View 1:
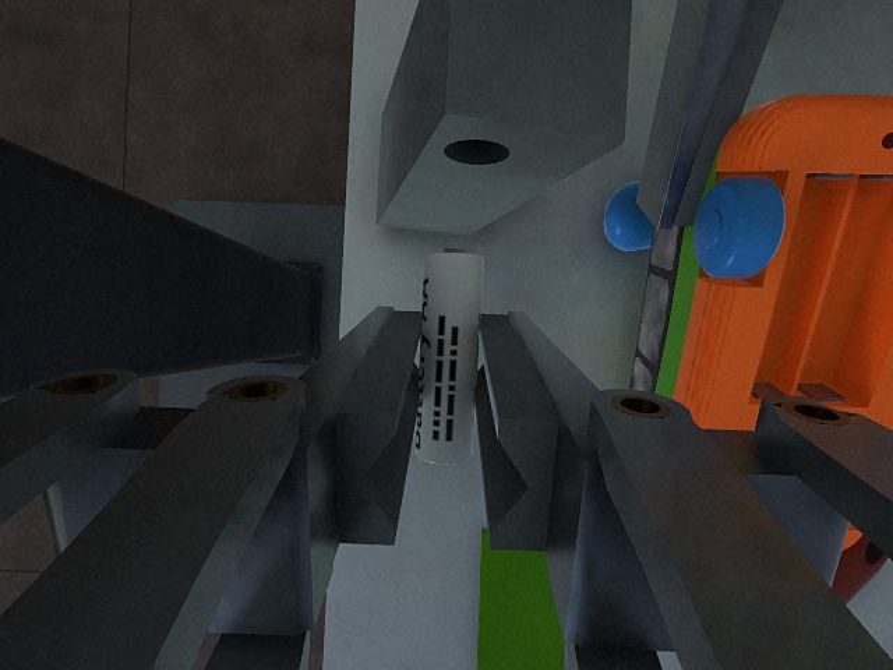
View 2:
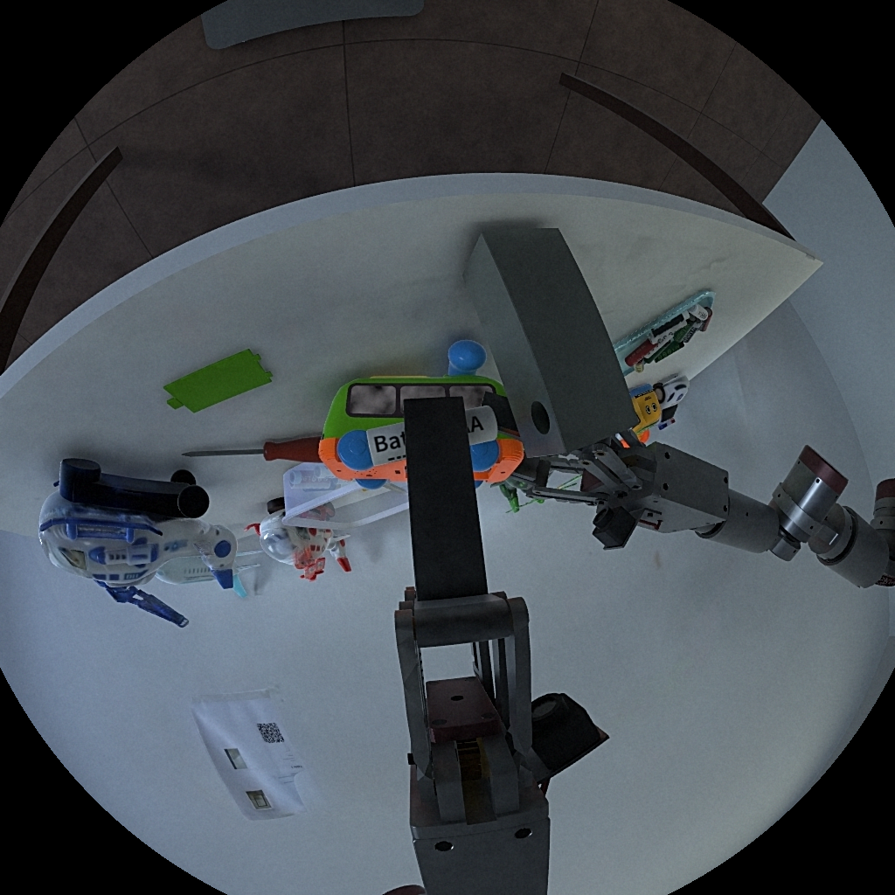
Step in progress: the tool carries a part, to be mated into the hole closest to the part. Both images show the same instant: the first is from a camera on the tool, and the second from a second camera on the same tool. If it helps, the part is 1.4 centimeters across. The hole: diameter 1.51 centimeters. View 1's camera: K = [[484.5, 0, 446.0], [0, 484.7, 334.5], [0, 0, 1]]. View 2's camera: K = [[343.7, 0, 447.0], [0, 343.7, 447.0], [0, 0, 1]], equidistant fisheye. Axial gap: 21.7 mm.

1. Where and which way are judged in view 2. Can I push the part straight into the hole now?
No. Swing the part's rear end 5° down in the image, pivoting on its leading end. Move the part 0.004 m down in the image and 0.003 m away from the camera. Then guide it straight in.
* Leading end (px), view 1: x=454, y=249
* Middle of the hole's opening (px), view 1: x=476, y=153
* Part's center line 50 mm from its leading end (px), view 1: x=443, y=455
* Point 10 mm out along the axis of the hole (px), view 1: x=474, y=196
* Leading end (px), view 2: x=494, y=422
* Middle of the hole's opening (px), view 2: x=540, y=417
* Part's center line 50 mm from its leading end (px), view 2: x=369, y=448
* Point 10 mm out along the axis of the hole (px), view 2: x=520, y=424
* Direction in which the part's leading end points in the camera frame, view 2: [0.96, -0.21, 0.17]
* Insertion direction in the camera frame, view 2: [0.93, -0.30, 0.20]
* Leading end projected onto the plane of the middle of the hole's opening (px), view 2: x=539, y=407
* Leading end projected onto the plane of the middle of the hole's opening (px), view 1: x=459, y=157
